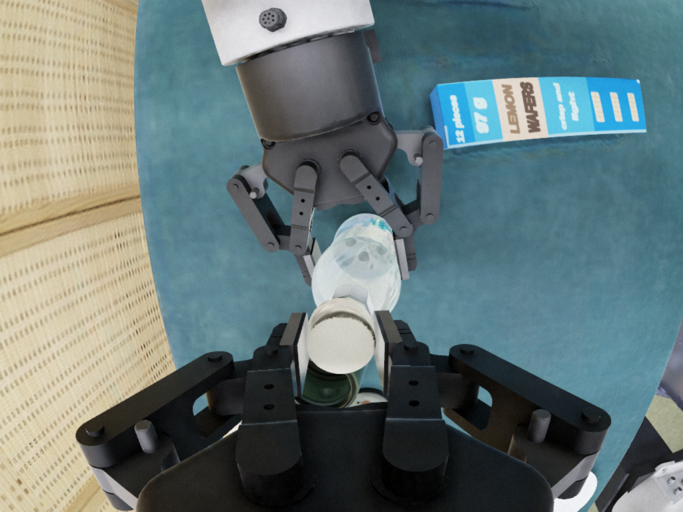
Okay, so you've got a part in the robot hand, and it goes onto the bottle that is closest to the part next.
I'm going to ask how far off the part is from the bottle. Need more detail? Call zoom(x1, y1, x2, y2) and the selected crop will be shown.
zoom(290, 240, 420, 370)
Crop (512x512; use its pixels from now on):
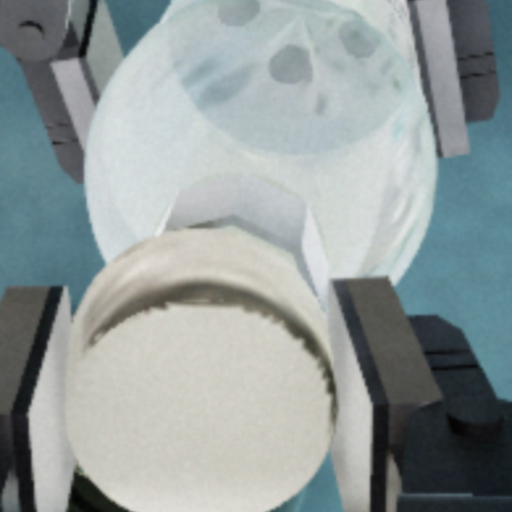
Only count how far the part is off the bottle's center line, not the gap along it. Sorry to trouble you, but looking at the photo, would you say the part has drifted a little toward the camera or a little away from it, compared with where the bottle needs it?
toward
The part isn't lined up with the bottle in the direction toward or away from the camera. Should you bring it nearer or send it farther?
Farther
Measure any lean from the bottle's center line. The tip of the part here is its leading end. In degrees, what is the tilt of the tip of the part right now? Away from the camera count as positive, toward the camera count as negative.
+3°
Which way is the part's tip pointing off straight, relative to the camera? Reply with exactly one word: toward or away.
away
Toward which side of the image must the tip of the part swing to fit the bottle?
Right
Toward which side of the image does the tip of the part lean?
Left
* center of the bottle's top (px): [226, 303]
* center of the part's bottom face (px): [198, 340]
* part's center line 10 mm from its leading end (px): [200, 381]
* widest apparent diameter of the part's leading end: 248 px
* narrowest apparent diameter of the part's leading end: 217 px
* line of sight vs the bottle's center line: 27 degrees
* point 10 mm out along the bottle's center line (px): [217, 339]
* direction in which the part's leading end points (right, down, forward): [-0.02, -0.27, 0.96]
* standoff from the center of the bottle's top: 16 mm
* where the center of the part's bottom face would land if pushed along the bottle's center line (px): [214, 284]
